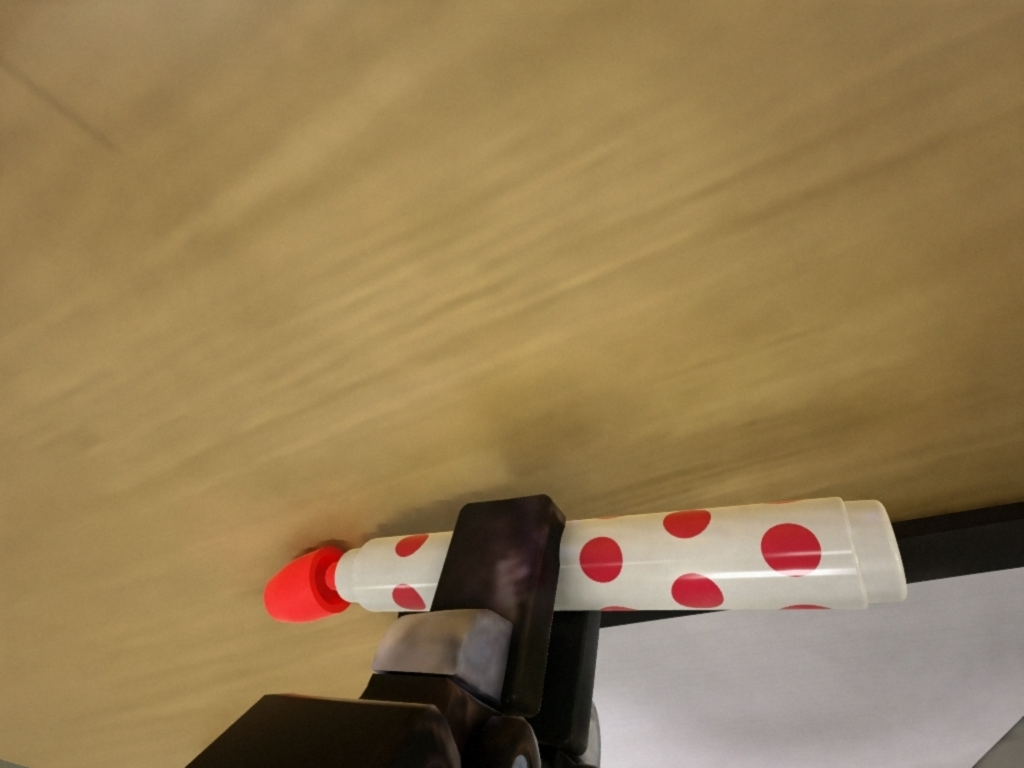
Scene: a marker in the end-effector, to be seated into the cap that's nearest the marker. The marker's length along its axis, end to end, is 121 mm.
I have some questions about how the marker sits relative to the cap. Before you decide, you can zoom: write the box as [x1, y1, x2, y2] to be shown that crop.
[210, 420, 460, 670]
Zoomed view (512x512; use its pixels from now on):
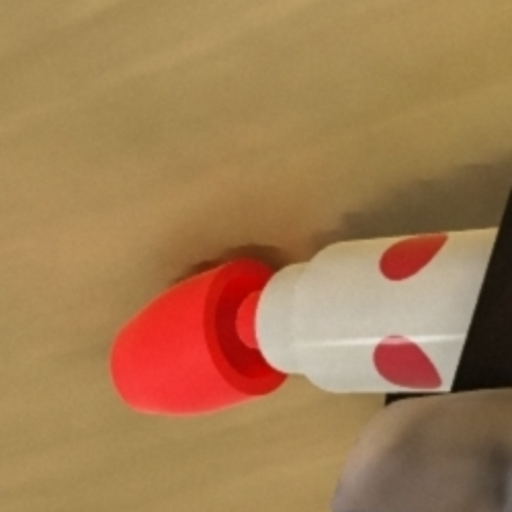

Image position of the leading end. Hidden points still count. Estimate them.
(251, 319)

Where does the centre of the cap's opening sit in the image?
(253, 325)

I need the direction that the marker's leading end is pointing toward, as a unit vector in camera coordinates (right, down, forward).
[-0.87, 0.20, 0.46]

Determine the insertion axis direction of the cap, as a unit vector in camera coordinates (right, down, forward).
[-0.87, 0.39, 0.30]

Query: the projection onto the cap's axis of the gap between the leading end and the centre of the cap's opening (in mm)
3.9 mm

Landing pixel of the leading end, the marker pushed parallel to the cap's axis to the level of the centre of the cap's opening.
(227, 328)

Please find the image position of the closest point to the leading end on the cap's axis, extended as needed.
(276, 317)

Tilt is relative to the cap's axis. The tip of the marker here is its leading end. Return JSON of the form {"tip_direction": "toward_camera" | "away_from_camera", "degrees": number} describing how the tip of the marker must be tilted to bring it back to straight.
{"tip_direction": "toward_camera", "degrees": 7.8}

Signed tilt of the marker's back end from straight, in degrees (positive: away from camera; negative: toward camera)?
-7.8°

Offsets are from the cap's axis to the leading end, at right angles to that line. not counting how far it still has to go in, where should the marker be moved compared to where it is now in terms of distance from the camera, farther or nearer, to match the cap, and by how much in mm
farther, 4.6 mm

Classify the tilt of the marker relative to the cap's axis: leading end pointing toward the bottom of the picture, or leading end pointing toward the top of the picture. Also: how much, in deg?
Up, 11.8°

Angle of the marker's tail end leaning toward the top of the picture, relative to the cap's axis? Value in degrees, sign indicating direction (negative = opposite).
-11.8
